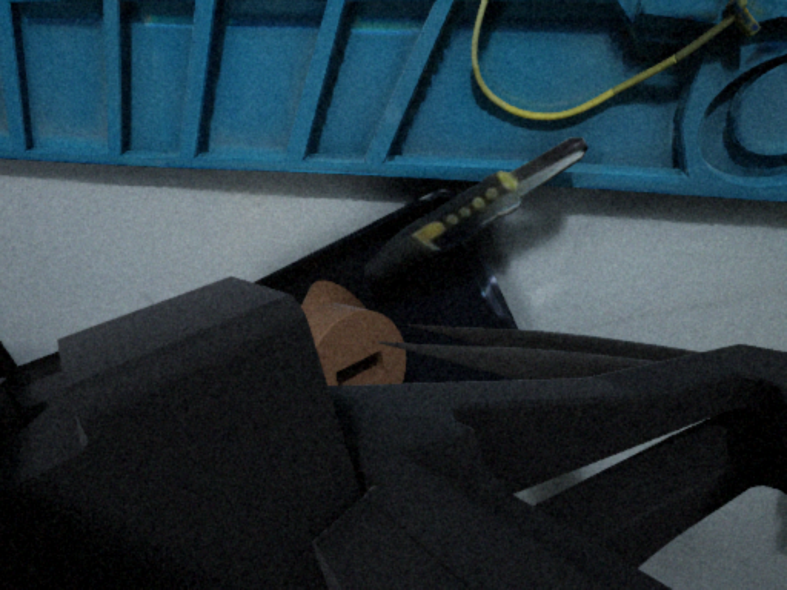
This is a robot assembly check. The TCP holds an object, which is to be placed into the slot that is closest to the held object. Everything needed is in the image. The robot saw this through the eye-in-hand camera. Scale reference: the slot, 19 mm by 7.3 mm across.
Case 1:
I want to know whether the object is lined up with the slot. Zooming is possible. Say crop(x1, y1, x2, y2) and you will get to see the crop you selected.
crop(330, 220, 630, 520)
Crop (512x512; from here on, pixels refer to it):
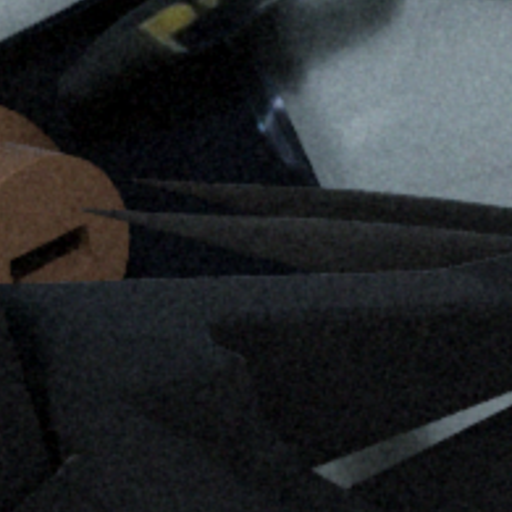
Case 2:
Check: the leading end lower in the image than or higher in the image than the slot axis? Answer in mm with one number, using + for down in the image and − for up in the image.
-14
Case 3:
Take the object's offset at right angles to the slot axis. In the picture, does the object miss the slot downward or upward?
It misses upward in the picture.
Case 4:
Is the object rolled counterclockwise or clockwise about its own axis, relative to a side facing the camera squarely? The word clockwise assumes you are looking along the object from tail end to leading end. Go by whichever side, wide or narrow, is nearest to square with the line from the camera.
Counterclockwise
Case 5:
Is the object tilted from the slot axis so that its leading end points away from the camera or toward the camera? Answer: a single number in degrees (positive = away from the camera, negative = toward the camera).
-6
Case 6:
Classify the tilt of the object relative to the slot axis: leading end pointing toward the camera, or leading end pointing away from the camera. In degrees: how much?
Toward, 6°
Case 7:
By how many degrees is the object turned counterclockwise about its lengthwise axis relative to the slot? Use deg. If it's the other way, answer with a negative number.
0
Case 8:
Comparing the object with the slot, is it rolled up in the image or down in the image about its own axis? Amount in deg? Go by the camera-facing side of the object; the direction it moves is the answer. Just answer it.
0°
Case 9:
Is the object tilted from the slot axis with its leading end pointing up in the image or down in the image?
Down
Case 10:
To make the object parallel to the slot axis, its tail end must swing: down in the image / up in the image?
Down
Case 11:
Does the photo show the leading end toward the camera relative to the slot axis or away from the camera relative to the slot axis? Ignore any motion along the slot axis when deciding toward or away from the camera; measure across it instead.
Toward
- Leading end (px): [107, 193]
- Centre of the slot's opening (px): [52, 258]
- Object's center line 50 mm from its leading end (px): [392, 238]
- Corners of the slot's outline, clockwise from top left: [7, 262], [86, 222], [93, 255], [16, 297]
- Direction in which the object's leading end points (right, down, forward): [-0.74, -0.06, 0.67]
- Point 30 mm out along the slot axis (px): [160, 302]
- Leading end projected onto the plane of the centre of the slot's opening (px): [52, 178]
